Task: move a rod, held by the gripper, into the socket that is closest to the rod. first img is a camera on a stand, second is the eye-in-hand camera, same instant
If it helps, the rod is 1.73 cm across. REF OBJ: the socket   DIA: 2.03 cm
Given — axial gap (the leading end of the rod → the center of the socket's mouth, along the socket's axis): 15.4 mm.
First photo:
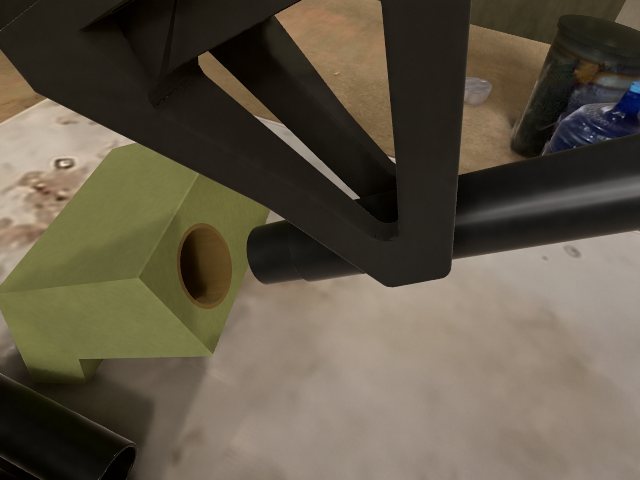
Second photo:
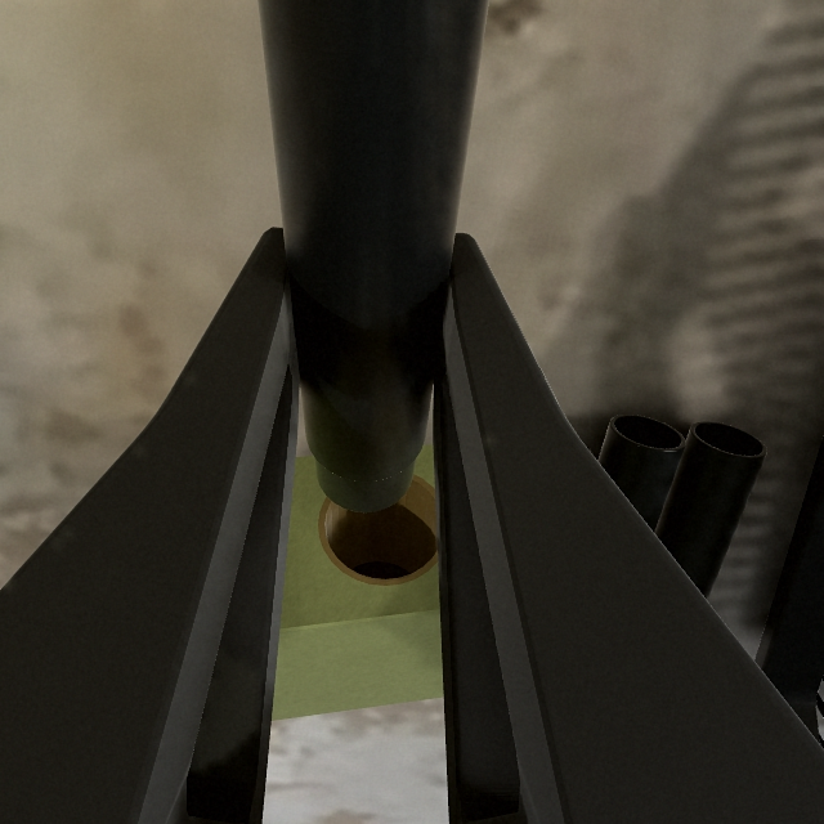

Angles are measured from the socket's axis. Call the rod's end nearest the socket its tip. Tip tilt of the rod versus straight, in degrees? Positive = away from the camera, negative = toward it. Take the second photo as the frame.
+4.1°

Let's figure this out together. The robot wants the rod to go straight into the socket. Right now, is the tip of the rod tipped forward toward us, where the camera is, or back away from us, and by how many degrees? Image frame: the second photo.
Back away from us, 4.1 degrees.

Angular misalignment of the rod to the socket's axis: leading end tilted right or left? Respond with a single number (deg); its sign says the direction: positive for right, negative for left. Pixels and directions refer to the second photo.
0.3

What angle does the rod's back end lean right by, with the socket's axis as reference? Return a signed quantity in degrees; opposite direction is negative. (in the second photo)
-0.3

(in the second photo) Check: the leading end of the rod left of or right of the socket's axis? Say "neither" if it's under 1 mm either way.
left

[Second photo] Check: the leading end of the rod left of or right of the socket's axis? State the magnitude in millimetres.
3.7 mm left

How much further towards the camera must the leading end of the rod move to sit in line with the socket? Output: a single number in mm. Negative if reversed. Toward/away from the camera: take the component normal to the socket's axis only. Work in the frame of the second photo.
1.5
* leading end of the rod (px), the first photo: [263, 255]
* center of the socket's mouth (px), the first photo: [206, 265]
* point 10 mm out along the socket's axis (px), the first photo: [238, 261]
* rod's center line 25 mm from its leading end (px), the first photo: [352, 238]
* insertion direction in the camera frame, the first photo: [-0.90, 0.12, 0.41]
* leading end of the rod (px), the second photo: [365, 468]
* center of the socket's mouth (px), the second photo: [384, 523]
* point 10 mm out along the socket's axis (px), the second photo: [386, 494]
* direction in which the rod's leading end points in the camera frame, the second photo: [-0.06, 0.52, 0.85]
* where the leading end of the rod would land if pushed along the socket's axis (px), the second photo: [363, 515]
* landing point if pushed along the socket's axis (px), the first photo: [215, 261]

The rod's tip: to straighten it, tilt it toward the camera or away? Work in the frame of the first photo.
Toward, by 2.2°.

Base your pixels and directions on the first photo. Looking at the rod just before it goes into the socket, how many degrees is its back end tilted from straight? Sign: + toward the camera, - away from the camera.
+2.2°
